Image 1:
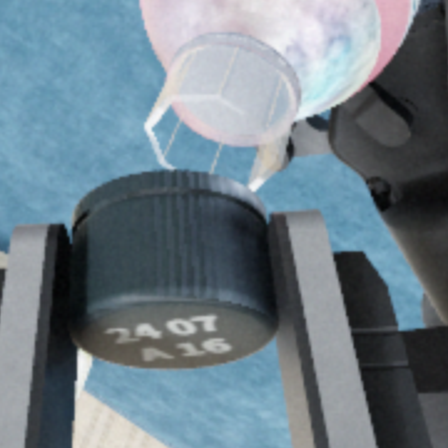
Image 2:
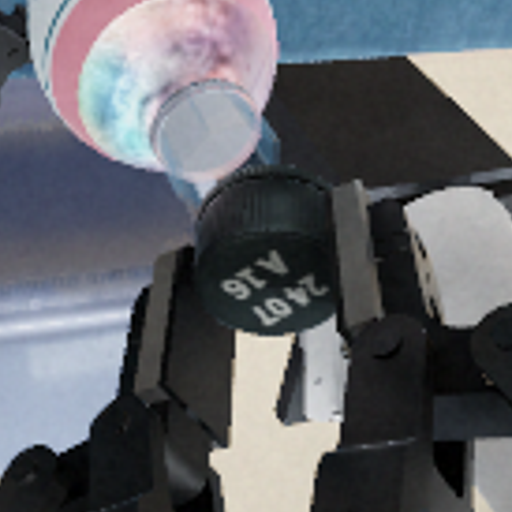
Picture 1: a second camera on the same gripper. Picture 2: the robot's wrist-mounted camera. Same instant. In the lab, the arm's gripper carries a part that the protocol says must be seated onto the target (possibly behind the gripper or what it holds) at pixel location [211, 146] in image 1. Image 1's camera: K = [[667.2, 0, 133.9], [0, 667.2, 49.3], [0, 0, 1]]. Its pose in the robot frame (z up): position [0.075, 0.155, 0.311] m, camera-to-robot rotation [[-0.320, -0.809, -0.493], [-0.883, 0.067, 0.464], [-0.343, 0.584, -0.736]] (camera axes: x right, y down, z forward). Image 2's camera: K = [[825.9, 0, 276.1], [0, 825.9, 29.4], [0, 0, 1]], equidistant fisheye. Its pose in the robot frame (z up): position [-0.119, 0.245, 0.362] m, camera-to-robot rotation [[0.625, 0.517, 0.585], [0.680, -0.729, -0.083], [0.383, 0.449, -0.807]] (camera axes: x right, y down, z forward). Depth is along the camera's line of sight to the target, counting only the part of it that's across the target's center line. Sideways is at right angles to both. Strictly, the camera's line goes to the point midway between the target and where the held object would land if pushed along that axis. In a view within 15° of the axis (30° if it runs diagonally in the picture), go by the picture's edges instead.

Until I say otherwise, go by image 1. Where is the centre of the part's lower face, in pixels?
(168, 220)

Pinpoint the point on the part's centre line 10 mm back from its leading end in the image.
(171, 280)

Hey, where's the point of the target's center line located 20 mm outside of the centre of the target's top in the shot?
(179, 231)

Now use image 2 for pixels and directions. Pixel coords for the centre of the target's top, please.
(229, 170)

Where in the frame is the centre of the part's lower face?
(272, 223)

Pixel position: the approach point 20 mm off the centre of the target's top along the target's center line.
(262, 227)

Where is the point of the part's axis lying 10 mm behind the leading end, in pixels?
(272, 257)

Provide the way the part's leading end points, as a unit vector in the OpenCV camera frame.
[0.00, -0.47, 0.88]

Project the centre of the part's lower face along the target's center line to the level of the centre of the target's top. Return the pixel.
(239, 169)

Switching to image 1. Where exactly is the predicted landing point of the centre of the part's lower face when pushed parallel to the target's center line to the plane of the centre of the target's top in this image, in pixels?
(200, 138)

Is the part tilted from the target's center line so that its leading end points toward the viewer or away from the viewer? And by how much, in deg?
6.2° toward

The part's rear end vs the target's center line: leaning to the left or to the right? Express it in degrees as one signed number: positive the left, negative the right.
-21.5

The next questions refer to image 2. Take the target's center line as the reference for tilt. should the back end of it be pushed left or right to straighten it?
right

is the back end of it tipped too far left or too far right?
left

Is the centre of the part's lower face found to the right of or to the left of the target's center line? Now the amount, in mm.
2.0 mm right

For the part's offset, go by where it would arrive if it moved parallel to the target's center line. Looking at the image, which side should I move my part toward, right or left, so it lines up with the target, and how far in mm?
Left, 2.0 mm
